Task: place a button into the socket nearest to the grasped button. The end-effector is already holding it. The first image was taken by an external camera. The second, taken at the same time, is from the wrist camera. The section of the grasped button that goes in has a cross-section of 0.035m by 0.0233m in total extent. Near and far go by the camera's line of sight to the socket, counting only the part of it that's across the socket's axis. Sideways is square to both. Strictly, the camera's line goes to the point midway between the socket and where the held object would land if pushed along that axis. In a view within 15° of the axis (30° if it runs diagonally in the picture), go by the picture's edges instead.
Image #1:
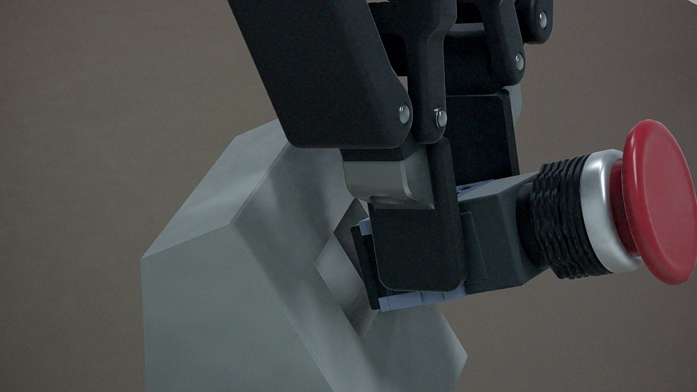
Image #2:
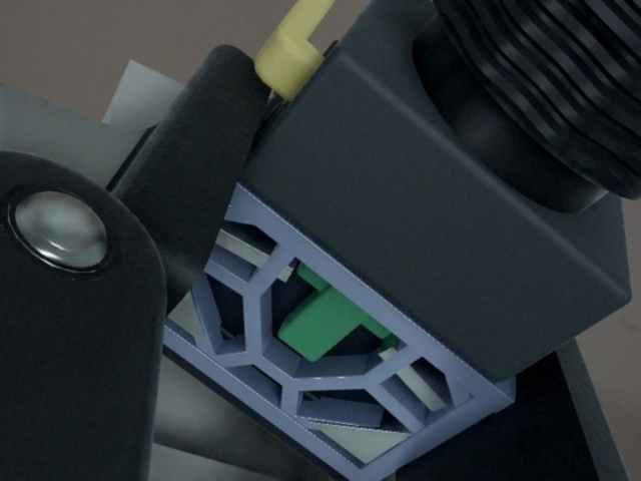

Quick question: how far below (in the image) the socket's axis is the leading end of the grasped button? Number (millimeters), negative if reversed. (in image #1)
-0.4

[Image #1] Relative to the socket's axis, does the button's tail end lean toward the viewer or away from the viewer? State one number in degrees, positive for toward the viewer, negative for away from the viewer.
1

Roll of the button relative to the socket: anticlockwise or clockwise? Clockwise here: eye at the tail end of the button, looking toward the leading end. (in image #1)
Clockwise

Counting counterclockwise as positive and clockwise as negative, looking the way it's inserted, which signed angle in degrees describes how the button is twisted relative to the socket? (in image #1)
-18°

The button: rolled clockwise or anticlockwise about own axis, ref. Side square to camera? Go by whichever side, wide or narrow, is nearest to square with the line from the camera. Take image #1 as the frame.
Anticlockwise

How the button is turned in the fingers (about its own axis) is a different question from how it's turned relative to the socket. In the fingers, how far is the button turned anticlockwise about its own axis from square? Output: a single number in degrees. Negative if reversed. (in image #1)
-7

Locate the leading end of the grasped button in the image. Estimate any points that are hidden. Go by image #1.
[390, 253]

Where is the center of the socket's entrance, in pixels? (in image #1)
[358, 266]

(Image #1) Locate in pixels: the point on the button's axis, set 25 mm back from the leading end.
[476, 237]

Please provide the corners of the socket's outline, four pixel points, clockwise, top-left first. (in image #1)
[355, 195], [400, 269], [361, 342], [313, 264]

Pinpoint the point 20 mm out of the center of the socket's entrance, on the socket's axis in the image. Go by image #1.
[423, 243]

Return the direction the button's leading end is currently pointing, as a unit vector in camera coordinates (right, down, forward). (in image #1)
[-0.85, 0.18, 0.49]

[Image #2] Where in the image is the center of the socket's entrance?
[231, 371]

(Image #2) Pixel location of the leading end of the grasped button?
[262, 342]

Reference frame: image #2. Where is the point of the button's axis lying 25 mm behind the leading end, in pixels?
[390, 223]

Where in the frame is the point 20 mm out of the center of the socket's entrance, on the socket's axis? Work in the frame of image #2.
[303, 304]

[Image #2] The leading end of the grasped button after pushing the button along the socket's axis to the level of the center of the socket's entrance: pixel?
[229, 372]

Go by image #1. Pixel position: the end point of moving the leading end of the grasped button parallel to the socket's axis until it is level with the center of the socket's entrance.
[358, 265]
